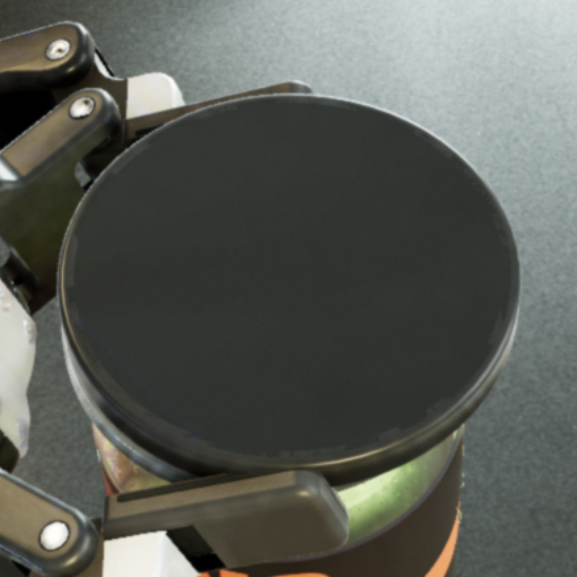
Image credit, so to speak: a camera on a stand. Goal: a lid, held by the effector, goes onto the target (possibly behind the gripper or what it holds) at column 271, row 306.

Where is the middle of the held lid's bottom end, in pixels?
[290, 295]
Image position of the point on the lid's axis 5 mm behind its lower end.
[289, 279]
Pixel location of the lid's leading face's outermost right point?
[516, 282]
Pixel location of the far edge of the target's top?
[261, 145]
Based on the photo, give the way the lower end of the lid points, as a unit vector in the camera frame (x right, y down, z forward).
[-0.01, 0.59, 0.81]
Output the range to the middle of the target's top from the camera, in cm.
36.0 cm
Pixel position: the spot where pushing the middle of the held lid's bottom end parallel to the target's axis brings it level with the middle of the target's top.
[290, 303]
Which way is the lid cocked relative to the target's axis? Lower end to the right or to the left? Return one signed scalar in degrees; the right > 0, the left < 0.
-1.0
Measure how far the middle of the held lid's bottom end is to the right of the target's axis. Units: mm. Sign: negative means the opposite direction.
3.5
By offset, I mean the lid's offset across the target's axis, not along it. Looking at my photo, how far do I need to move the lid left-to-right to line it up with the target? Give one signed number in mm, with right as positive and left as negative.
-3.5 mm
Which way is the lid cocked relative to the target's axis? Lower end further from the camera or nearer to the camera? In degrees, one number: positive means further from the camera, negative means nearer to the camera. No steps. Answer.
0.7
